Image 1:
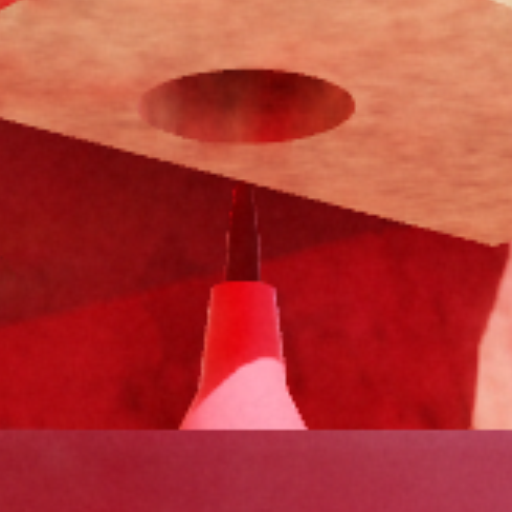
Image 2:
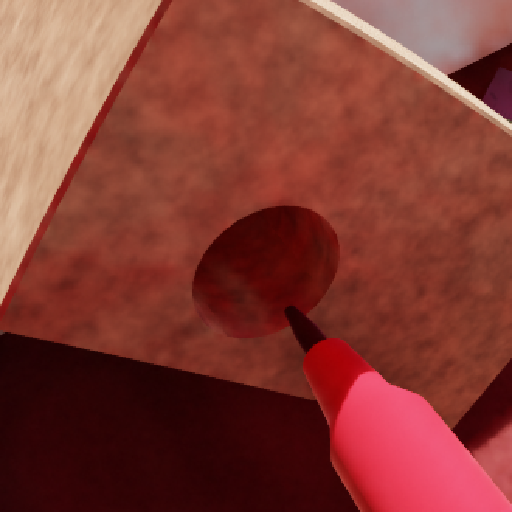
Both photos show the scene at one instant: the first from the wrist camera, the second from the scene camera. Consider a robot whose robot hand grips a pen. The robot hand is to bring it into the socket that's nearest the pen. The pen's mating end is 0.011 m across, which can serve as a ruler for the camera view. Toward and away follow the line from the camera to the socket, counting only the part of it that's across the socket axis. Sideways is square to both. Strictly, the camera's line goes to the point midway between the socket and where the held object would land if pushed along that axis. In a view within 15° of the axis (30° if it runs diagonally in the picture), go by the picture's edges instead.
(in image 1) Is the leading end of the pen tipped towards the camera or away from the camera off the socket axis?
away
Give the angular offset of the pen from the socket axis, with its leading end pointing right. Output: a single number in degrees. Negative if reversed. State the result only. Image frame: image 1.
1
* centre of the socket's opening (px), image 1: (246, 108)
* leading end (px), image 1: (243, 179)
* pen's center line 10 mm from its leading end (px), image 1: (243, 319)
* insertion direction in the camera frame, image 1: [-0.01, -0.99, 0.12]
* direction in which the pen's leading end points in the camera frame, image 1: [0.00, -0.98, 0.18]
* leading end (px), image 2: (288, 307)
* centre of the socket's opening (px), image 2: (268, 275)
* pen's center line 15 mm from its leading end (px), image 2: (364, 411)
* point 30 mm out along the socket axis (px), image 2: (432, 507)
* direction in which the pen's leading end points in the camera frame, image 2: [-0.36, -0.67, 0.65]
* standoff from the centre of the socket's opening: 5.1 mm
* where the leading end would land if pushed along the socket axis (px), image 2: (265, 276)
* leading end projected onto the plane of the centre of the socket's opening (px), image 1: (242, 109)
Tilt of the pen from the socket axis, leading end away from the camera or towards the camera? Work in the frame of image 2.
away
